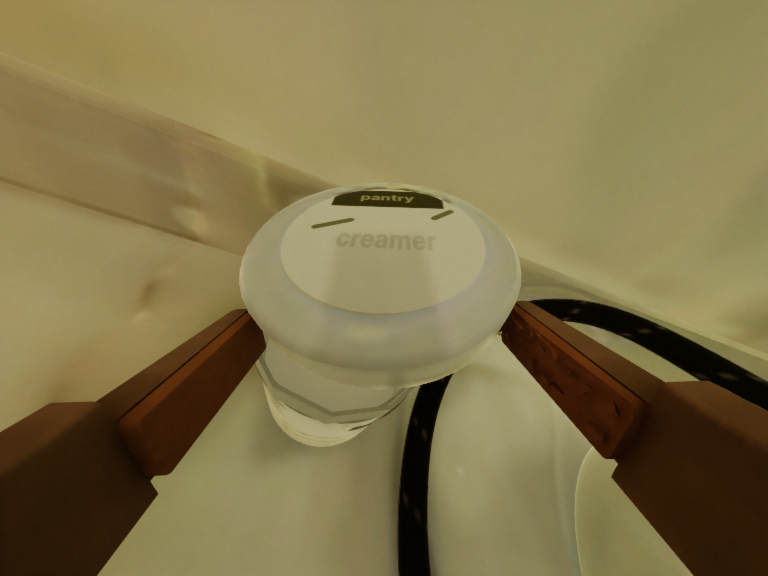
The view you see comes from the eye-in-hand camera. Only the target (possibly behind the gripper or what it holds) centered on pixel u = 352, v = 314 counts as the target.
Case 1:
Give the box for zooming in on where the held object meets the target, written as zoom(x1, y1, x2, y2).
zoom(120, 0, 550, 430)
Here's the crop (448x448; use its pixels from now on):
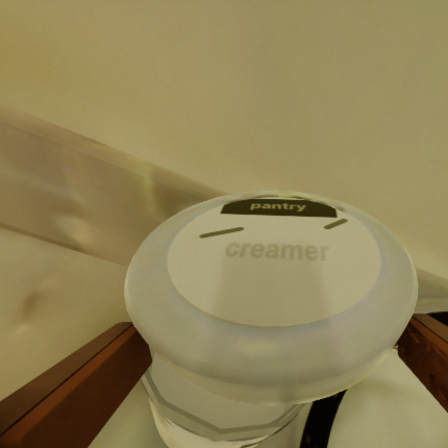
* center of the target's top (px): (242, 327)
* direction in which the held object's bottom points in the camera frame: [0.01, 0.67, 0.75]
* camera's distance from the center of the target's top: 10.3 cm
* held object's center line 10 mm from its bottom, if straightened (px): (283, 263)
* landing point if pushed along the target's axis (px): (254, 321)
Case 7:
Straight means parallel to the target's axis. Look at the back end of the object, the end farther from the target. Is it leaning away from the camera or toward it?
Toward it
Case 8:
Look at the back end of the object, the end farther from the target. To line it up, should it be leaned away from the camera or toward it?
Away
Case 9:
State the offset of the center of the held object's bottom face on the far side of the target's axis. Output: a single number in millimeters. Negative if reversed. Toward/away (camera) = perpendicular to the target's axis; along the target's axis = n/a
6
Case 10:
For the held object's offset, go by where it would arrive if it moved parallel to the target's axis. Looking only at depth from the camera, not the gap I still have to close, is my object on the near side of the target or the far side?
It's on the far side.
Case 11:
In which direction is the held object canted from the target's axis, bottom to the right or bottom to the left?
right
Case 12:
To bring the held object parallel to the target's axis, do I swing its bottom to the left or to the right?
left
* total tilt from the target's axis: 20°
